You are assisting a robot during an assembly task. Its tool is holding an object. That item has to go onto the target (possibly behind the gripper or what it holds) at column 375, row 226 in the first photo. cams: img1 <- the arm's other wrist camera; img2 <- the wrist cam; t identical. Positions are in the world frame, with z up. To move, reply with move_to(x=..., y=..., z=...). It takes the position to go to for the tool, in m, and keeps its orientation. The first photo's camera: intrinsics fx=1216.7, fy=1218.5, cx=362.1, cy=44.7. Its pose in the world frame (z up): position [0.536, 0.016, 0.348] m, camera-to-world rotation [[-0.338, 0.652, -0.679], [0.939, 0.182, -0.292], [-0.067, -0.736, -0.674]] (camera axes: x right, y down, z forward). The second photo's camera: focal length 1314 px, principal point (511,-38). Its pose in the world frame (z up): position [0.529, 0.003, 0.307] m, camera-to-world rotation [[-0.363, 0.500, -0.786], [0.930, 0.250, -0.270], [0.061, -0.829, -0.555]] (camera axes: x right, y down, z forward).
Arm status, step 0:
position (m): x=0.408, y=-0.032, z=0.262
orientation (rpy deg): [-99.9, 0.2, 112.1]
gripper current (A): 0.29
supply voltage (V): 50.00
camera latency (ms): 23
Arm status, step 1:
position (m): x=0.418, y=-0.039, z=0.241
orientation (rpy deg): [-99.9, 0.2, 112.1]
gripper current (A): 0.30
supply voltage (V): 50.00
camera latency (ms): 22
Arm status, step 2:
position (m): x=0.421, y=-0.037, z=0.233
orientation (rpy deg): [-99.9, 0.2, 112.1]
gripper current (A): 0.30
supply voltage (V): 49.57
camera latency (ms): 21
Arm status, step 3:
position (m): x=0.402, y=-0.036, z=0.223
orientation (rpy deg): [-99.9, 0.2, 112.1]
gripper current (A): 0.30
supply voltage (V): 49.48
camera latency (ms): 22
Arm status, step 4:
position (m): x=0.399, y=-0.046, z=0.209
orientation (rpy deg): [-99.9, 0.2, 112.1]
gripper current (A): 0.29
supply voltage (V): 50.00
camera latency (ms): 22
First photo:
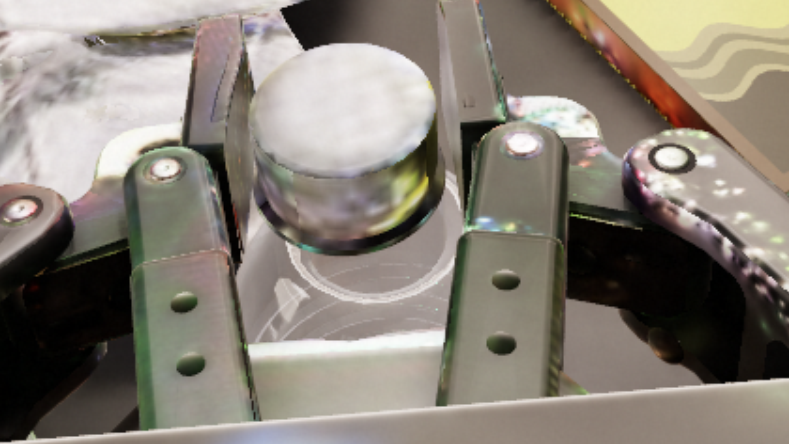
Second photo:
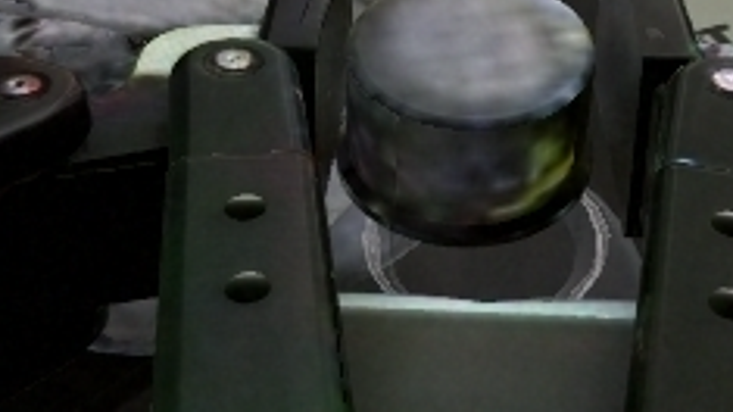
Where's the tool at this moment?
x=0.399, y=-0.046, z=0.209
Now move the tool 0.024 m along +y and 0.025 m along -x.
move_to(x=0.374, y=-0.022, z=0.209)
